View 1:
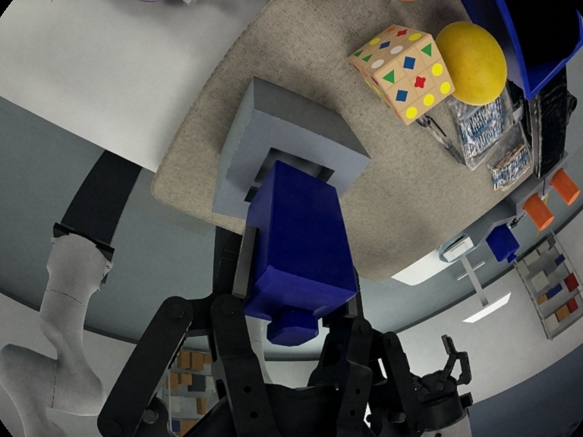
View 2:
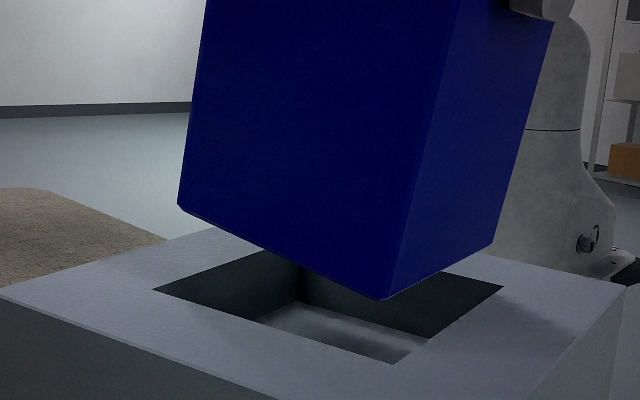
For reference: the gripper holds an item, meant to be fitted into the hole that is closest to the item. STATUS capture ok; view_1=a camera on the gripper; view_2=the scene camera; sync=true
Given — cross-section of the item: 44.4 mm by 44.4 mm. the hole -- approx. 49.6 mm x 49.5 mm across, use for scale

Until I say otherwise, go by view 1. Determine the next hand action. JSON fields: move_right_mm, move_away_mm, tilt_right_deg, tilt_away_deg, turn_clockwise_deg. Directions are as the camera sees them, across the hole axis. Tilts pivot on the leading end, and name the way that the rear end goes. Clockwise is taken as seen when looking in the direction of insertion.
{"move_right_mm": -0.1, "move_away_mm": -0.4, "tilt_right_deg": 7, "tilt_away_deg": 6, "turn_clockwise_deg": -2}
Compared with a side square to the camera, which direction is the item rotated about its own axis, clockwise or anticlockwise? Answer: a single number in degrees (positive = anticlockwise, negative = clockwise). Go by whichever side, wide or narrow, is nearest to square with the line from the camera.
-30
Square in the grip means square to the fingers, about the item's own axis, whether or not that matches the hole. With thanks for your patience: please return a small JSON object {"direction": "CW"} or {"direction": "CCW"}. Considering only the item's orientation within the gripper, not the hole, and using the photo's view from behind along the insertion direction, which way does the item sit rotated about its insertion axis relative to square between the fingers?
{"direction": "CW"}
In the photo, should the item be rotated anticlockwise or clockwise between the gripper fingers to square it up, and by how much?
It should be rotated 6° anticlockwise between the fingers.
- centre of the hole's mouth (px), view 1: (288, 185)
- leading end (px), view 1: (290, 197)
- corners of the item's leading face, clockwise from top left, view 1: (276, 158), (336, 187), (302, 228), (248, 207)
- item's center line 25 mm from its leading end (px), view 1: (291, 223)
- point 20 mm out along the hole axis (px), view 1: (292, 205)
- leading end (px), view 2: (340, 228)
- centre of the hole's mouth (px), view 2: (336, 288)
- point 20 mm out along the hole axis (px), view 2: (344, 185)
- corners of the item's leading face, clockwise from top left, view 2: (172, 208), (313, 174), (494, 246), (380, 306)
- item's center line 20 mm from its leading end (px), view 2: (362, 126)
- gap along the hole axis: 11.8 mm
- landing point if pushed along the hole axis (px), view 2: (335, 287)
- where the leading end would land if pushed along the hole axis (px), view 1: (288, 186)
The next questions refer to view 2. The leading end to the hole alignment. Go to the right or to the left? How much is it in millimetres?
0.2 mm right
